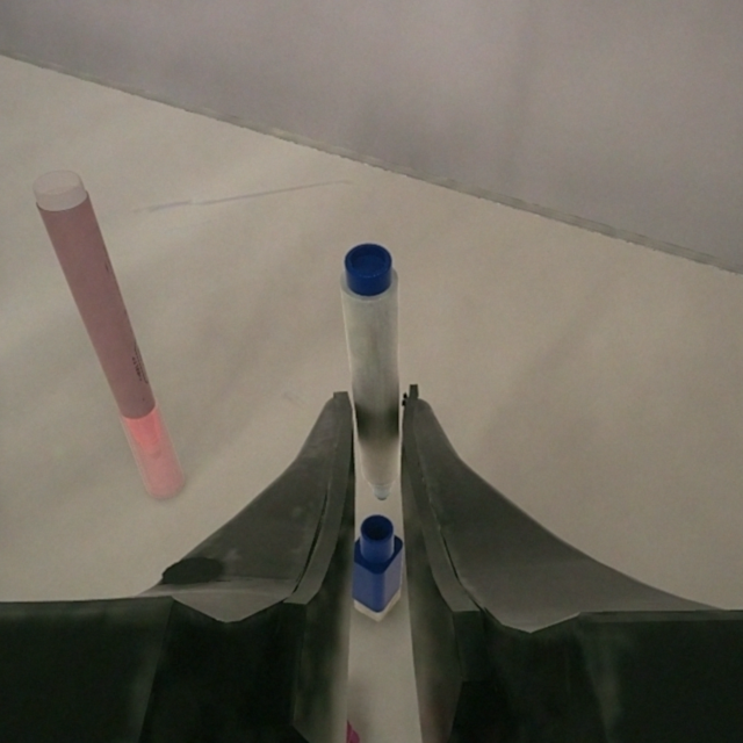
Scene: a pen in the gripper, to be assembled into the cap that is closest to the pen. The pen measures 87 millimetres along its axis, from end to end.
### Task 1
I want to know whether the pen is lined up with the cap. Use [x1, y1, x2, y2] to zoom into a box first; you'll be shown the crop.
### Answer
[270, 380, 470, 580]
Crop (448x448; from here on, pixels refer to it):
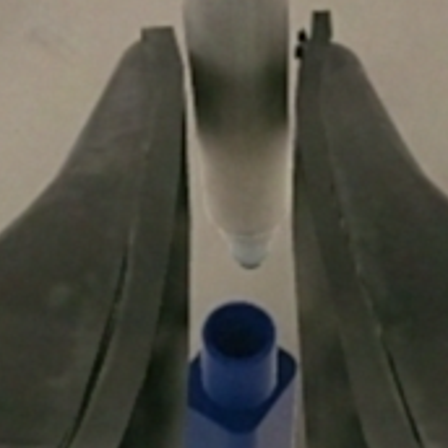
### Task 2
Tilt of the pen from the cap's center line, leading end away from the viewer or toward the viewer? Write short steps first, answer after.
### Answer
If it were straight, the pen would be seen about 35° from end-on
It's seen about 25° from end-on
Its tail end leans 35 - 25 = 10° toward the viewer, so its leading end points away from the viewer
Final answer: away
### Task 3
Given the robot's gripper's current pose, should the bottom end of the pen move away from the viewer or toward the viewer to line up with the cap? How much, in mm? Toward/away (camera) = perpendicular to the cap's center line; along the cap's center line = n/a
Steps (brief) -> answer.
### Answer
Leading end at (251,260), cap at (239,331)
Gap along the axis ≈ 10.3 mm
Pushed straight in, it lands at (250,310)
Its miss has a component of 21.5 px away from the viewer
Scale that way ≈ 7.18 px/mm
Offset = 21.5 / 7.18 = 3.0 mm
Final answer: toward, 3.0 mm
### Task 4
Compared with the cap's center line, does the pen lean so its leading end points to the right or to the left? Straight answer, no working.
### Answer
right
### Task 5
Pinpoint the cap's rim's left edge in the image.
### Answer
(207,331)
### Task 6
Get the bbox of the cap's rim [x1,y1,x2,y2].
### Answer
[208, 305, 270, 358]
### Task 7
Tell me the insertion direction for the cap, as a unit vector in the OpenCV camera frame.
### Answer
[0.01, 0.71, 0.70]
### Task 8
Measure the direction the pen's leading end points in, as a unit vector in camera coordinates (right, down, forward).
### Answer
[0.04, 0.57, 0.82]
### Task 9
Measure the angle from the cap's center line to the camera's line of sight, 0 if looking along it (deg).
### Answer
32 degrees
